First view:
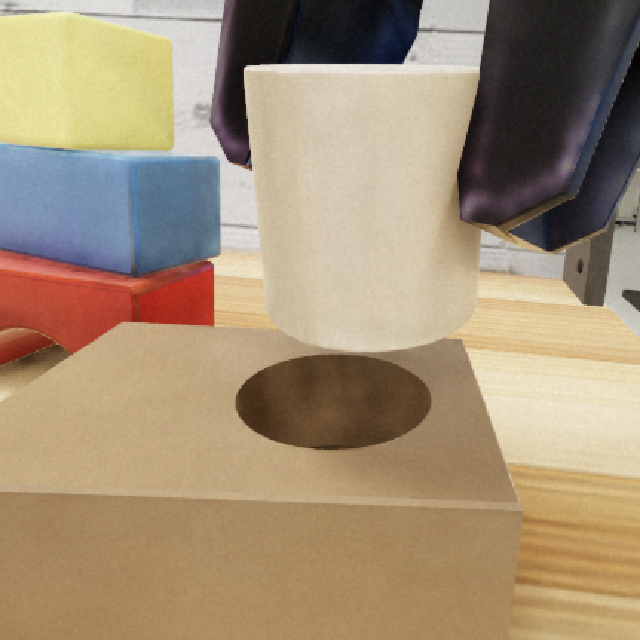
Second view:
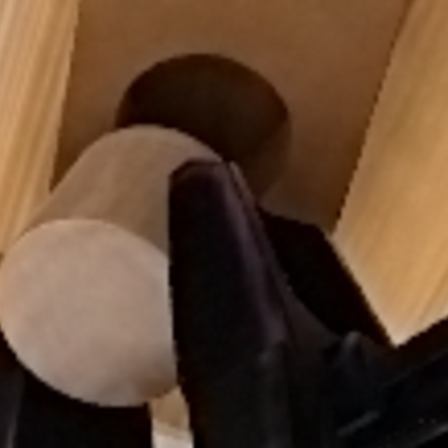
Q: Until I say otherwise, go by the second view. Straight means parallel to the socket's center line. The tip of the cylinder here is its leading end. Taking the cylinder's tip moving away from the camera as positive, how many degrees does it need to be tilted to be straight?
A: -4°
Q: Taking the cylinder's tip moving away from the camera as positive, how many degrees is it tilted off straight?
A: 4°
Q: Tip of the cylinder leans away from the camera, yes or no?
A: Yes
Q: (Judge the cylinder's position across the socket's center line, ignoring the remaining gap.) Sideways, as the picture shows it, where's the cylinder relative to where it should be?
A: Too far left
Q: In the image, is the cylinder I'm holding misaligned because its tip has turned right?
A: Yes
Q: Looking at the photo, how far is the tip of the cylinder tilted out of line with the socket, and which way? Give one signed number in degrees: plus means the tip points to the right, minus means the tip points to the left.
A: 9°
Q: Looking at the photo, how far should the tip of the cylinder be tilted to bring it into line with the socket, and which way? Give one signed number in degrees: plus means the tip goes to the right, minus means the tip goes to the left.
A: -9°
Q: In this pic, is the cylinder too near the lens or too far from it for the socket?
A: Too far
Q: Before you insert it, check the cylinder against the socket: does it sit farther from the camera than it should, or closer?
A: Farther
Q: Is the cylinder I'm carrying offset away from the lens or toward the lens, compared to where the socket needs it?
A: It's offset away from the lens.
